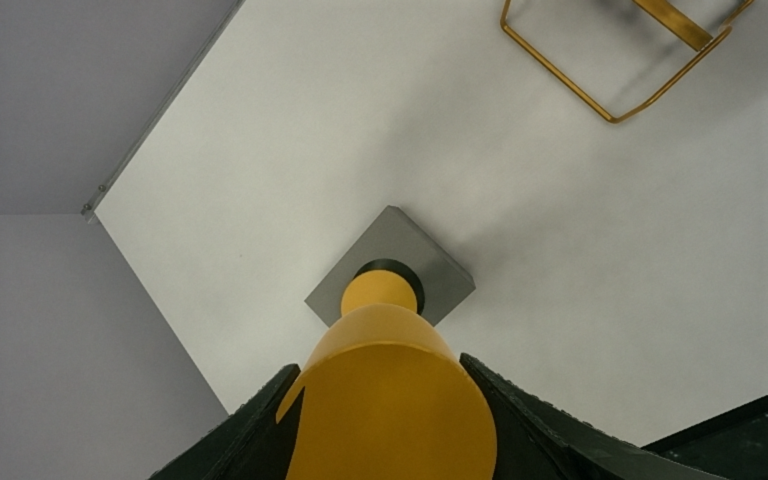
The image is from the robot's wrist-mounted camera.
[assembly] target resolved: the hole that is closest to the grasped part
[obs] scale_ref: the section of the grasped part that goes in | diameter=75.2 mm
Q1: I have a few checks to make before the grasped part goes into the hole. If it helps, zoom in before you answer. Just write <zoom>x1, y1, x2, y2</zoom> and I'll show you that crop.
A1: <zoom>150, 140, 490, 480</zoom>
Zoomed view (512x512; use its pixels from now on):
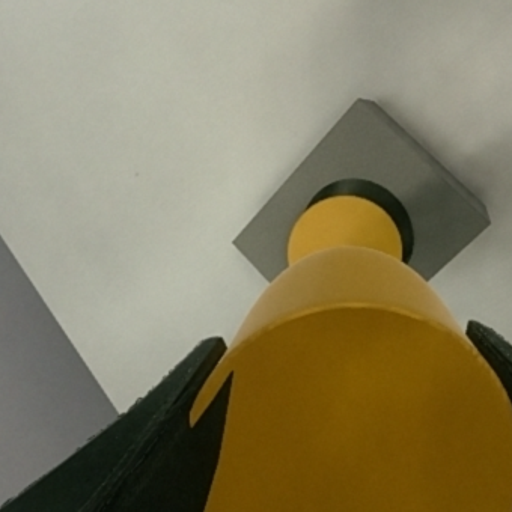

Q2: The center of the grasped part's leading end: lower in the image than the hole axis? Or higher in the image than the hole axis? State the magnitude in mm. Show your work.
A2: Leading end at (345, 252), hole at (355, 235)
Gap along the axis ≈ 14.3 mm
Pushed straight in, it lands at (350, 245)
Its miss has a component of 9.8 px toward the bottom of the picture
Scale that way ≈ 1.41 px/mm
Offset = 9.8 / 1.41 = 7.0 mm
So: Lower, 7.0 mm

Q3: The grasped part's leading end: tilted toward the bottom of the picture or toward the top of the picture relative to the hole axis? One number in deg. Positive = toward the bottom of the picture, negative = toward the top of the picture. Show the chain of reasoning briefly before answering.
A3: Leading end at (345, 252)
50 mm back along its center line: (346, 281)
If it were straight, that would be at (319, 283)
The difference has a component of 3.0 px toward the top of the picture
At about 1.81 px/mm, that's 3.0 / 1.81 = 1.7 mm
Its tail end leans asin(1.7 / 50) = 2° that way, so its leading end points toward the bottom of the picture
So: 2

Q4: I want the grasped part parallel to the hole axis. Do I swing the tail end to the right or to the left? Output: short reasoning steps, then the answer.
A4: Leading end at (345, 252)
50 mm back along its center line: (346, 281)
If it were straight, that would be at (319, 283)
The difference has a component of 25.6 px to the right
At about 1.8 px/mm, that's 25.6 / 1.8 = 14.2 mm
Its tail end leans asin(14.2 / 50) = 16° that way, so its leading end points to the left
So: Left

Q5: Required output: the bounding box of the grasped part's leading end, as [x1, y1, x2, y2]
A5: [288, 195, 401, 307]

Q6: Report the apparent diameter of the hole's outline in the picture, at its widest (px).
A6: 117 px

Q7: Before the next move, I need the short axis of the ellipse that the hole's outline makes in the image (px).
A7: 108 px

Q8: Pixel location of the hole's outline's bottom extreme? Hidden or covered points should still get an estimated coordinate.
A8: (355, 291)

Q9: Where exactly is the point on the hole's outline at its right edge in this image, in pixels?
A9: (413, 240)

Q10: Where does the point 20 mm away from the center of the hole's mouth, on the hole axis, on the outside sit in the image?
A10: (347, 244)

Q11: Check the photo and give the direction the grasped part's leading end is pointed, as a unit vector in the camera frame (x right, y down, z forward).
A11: [-0.03, -0.06, 1.00]

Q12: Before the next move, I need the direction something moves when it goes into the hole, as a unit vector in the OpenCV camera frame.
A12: [0.25, -0.09, 0.96]
